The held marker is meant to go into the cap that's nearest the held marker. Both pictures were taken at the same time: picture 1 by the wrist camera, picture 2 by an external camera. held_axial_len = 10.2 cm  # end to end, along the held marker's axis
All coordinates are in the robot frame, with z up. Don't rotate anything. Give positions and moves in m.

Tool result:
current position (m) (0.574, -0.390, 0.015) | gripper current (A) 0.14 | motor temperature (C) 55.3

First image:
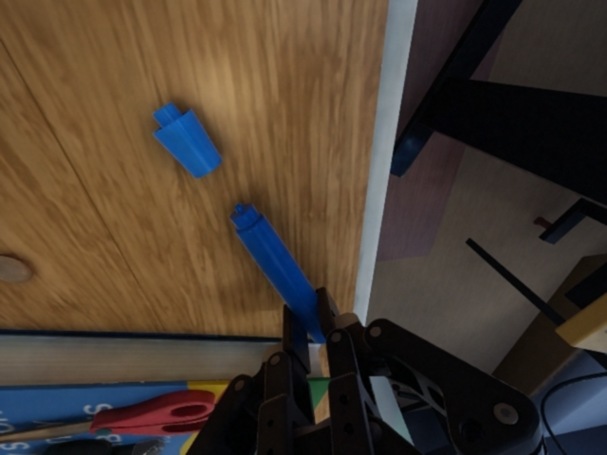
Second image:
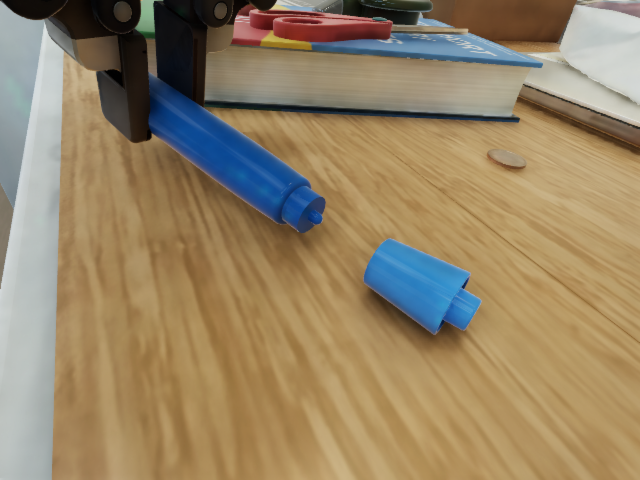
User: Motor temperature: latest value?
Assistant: 55.3 C
